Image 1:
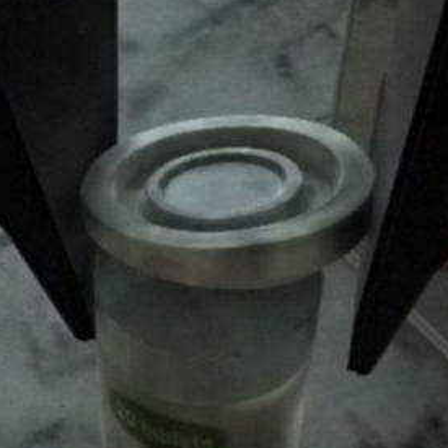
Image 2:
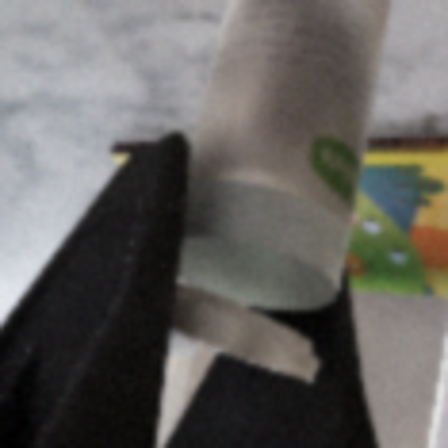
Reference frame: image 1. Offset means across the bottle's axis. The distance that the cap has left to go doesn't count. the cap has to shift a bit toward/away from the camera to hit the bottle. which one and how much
toward, 3.3 mm
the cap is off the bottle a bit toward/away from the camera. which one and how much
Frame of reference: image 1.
away, 3.3 mm
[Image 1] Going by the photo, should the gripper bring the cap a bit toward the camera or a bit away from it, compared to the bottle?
A bit toward the camera, 3.3 mm.
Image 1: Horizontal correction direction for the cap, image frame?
left
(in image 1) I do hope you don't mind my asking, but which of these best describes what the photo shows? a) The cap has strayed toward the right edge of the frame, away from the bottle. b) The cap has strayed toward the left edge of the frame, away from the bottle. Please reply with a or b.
a
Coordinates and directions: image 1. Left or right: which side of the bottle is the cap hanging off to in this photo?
right
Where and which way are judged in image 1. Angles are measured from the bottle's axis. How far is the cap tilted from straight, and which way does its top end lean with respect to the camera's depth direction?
13 degrees, top end away from the camera
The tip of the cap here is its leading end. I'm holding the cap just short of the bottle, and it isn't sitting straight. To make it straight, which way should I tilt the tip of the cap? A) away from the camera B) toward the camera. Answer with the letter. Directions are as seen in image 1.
A
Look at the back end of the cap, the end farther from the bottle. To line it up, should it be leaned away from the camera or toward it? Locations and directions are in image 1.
Toward it
